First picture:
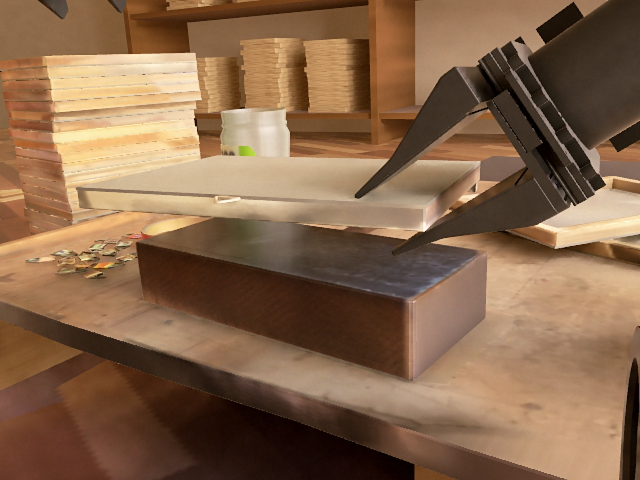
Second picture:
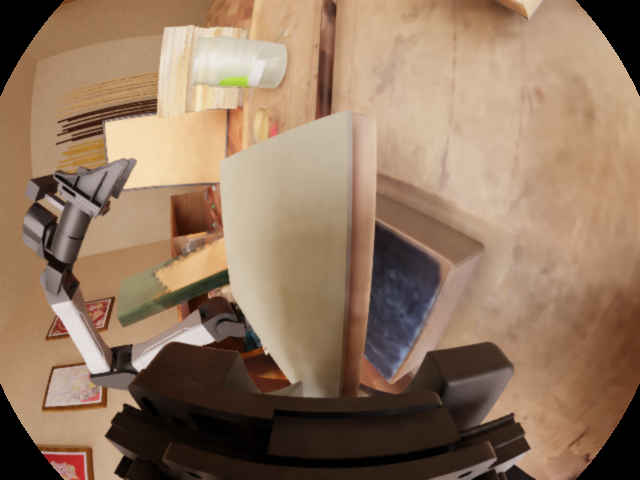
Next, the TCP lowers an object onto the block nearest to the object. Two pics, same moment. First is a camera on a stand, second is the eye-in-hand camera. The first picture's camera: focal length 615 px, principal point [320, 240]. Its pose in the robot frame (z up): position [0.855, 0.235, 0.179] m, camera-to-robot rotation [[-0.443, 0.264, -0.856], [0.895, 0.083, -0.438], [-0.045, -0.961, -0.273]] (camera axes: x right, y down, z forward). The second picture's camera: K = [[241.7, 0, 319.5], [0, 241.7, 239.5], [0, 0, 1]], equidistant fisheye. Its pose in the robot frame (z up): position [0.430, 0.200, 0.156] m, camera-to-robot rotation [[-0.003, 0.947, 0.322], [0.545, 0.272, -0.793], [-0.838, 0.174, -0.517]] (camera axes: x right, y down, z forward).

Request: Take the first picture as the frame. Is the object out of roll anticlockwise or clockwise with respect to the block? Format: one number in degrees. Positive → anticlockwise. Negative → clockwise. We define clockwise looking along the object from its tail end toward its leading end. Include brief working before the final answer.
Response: Across its leading end, its midline runs from [159, 186] to [458, 201]
Matched to the block, that would run from [183, 181] to [443, 209]
So it's rolled about 13° anticlockwise
So: 13
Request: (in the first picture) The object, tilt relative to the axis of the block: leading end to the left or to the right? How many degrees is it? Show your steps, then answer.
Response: Leading end at [293, 193]
10 mm back along its center line: [292, 178]
If it were straight, that would be at [292, 178]
The difference has a component of 0.2 px to the right
At about 1.5 px/mm, that's 0.2 / 1.5 = 0.1 mm
Its tail end leans asin(0.1 / 10) = 1° that way, so its leading end points to the left
So: left, 1°
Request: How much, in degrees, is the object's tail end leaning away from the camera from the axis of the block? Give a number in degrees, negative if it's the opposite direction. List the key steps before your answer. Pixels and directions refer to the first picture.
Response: If it were straight, the object would be seen about 79° from end-on
It's seen about 80° from end-on
Its tail end leans 80 - 79 = 1° further from the camera, so its leading end points nearer to the camera
So: 1
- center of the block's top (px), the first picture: [297, 246]
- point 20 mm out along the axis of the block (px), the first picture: [296, 218]
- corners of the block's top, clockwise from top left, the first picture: [130, 242], [228, 213], [489, 250], [413, 301]
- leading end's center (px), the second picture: [267, 255]
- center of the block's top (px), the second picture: [309, 246]
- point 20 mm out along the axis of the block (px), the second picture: [288, 250]
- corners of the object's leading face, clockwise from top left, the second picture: [230, 160], [377, 116], [353, 426], [241, 291]
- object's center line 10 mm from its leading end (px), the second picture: [255, 258]
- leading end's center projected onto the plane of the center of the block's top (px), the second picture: [309, 246]
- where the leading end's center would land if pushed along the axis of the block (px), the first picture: [296, 246]
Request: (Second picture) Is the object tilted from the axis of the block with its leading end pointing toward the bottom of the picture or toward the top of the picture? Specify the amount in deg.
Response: down, 1°
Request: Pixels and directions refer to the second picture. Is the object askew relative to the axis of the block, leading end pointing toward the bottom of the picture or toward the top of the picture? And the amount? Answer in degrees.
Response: down, 1°
